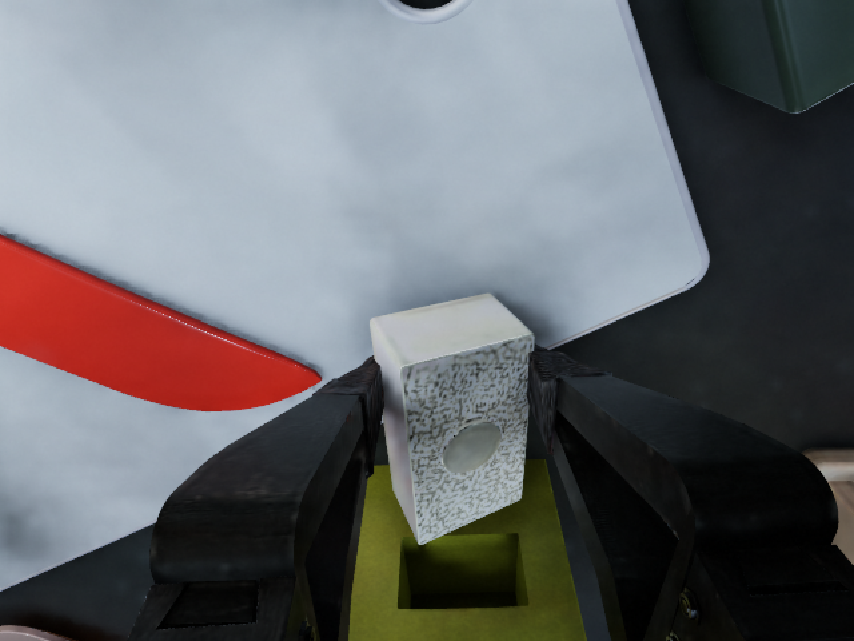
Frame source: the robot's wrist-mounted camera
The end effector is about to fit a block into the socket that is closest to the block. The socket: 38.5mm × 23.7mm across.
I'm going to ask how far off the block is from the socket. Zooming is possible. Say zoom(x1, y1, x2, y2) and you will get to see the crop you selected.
zoom(200, 171, 670, 641)
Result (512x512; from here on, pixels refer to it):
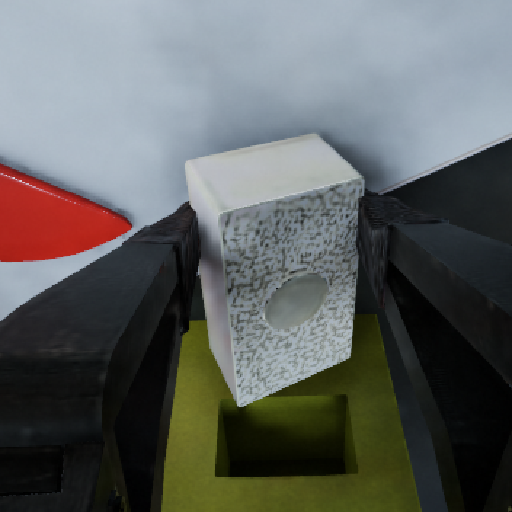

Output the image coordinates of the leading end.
(279, 353)

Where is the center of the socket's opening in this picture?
(284, 434)

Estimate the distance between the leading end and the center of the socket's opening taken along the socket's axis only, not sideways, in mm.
10.3 mm

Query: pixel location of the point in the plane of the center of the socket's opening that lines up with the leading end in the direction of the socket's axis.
(280, 374)

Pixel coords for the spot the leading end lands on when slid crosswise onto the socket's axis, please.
(283, 413)

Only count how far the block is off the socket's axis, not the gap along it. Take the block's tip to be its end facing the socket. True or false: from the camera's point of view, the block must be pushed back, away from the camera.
False

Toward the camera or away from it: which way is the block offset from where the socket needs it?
Away

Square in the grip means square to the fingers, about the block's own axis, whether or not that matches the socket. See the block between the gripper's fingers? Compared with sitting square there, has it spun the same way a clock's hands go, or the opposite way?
It has spun the opposite way to a clock's hands, by 22°.

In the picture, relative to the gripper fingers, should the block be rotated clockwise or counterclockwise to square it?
It should be rotated clockwise.

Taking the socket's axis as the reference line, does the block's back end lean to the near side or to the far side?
near side

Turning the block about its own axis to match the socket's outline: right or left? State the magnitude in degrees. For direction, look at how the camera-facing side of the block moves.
left, 25 degrees

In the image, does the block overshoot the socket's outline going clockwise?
No.

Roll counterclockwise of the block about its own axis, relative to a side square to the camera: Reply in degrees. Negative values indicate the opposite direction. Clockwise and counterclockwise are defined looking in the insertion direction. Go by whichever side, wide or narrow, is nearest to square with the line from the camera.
24

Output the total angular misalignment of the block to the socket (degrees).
2 degrees
